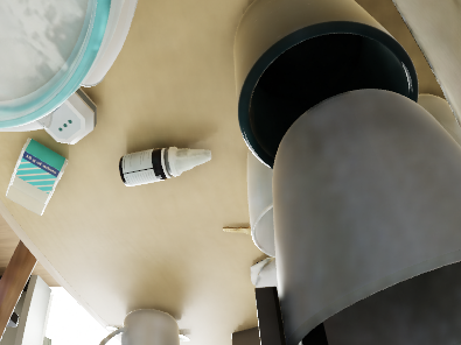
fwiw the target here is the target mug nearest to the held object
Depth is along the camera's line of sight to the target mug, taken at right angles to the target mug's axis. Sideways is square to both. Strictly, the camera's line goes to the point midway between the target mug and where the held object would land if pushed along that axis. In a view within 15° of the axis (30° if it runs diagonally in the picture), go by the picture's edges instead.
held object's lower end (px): (356, 159)
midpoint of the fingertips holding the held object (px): (285, 302)
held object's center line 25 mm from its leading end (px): (373, 199)
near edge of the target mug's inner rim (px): (300, 41)
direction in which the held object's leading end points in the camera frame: [-0.18, -0.65, 0.74]
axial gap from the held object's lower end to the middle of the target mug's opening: 29.5 mm
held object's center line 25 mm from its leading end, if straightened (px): (373, 199)
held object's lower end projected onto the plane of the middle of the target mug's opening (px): (340, 123)

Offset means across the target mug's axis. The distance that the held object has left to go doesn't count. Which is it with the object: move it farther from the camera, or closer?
Move it closer to the camera, 7.8 mm.

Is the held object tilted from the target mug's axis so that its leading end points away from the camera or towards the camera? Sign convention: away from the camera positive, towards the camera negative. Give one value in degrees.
0

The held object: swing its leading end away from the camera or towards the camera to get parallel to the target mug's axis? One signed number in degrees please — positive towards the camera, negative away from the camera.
0
